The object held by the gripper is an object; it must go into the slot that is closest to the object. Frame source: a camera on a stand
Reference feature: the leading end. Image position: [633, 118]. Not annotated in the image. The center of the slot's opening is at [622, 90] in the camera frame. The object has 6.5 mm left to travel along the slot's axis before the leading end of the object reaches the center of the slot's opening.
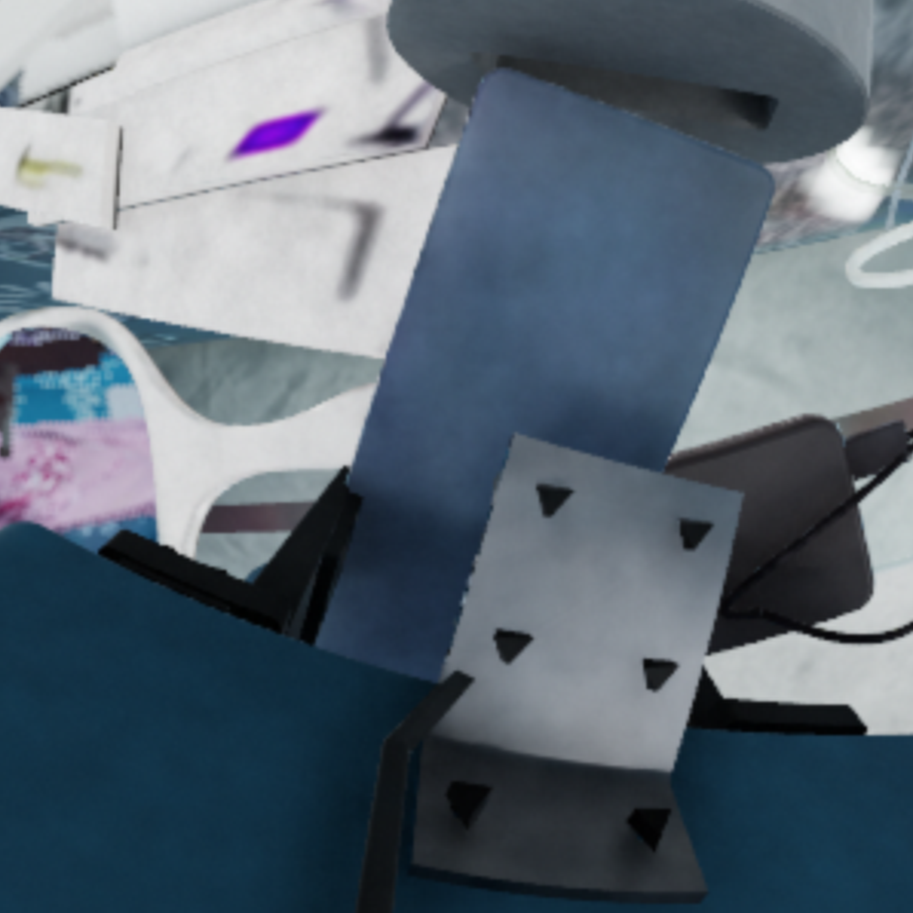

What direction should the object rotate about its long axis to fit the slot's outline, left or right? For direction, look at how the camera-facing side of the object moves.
Left

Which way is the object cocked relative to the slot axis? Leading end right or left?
Right

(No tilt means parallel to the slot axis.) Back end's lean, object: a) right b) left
b

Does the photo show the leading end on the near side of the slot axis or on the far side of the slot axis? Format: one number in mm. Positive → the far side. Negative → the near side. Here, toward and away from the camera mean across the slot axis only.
-2

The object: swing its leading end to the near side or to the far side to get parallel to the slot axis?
Far side

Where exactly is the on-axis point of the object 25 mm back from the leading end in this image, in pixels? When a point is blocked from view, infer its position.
[592, 230]

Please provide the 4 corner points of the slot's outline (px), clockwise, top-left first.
[466, 50], [781, 98], [765, 131], [489, 87]

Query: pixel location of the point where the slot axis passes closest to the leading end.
[617, 118]

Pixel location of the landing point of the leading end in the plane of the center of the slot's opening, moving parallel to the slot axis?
[638, 89]
